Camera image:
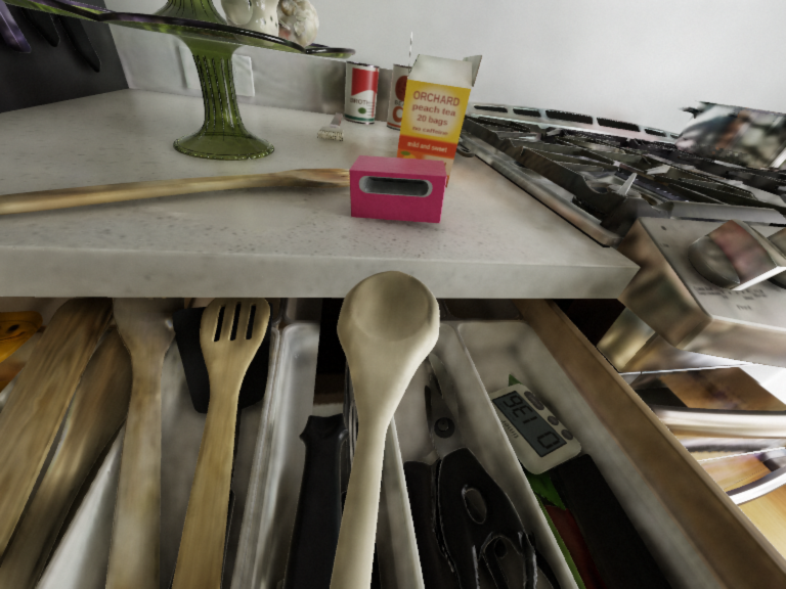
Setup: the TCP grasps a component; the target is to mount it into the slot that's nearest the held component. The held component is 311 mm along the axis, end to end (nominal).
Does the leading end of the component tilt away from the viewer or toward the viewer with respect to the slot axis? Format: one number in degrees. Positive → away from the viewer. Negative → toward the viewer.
-1.0
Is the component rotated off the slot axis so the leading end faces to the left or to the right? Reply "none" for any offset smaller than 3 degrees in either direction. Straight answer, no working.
none
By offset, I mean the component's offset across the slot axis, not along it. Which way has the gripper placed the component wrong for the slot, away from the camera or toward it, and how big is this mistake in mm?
Away from the camera, 27.0 mm.
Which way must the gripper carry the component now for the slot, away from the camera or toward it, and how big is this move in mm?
Toward the camera, 27.0 mm.
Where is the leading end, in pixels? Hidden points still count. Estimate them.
[395, 273]
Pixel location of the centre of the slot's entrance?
[395, 186]
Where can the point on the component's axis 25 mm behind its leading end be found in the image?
[392, 297]
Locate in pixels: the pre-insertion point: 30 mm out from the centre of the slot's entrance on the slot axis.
[392, 198]
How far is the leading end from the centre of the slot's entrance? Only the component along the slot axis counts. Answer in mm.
Can't tell exactly at this size: probably 81 to 109 mm. A closer look would help.
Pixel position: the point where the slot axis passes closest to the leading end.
[384, 233]
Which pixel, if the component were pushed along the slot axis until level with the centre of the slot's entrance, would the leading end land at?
[402, 218]
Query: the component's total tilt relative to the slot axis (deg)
1.0
